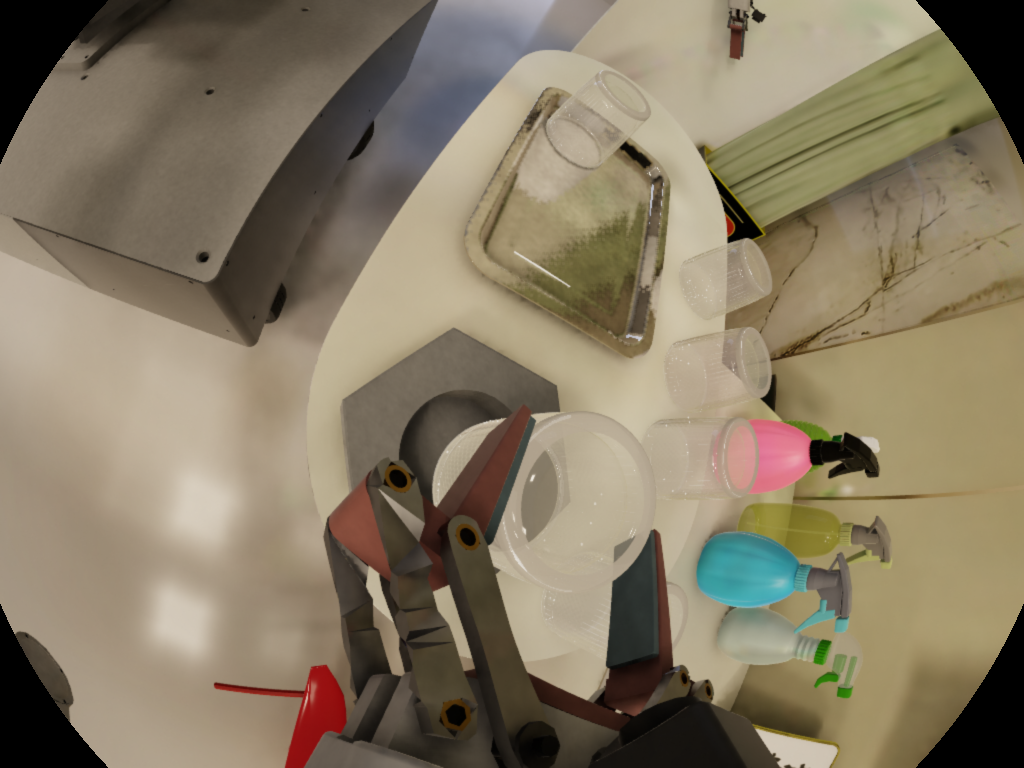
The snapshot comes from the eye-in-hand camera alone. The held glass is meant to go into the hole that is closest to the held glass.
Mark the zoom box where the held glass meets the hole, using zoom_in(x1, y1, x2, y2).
zoom_in(320, 290, 700, 670)
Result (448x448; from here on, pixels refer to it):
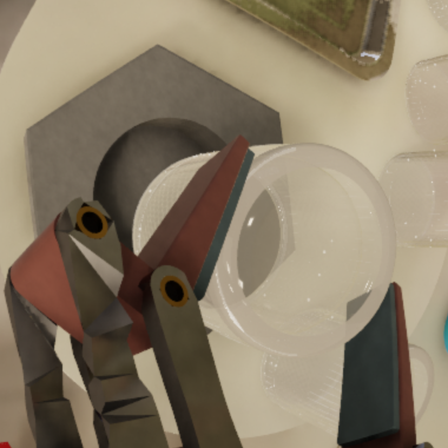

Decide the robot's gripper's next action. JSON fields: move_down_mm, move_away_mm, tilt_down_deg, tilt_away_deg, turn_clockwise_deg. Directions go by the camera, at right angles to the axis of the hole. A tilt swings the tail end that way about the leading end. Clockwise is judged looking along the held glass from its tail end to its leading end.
{"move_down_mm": -14.7, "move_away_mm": -19.3, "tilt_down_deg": 1, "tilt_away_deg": 6, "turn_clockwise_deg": 0}
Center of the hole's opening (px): (174, 199)
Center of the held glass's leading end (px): (213, 235)
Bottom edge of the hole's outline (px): (161, 280)
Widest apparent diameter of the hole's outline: 162 px
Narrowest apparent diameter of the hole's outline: 152 px
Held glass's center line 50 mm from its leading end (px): (257, 244)
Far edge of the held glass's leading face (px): (285, 245)
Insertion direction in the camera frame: [-0.45, 0.15, 0.88]
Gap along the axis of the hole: 10.6 mm
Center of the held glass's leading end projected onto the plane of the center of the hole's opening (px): (204, 233)
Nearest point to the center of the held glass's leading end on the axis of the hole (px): (182, 200)
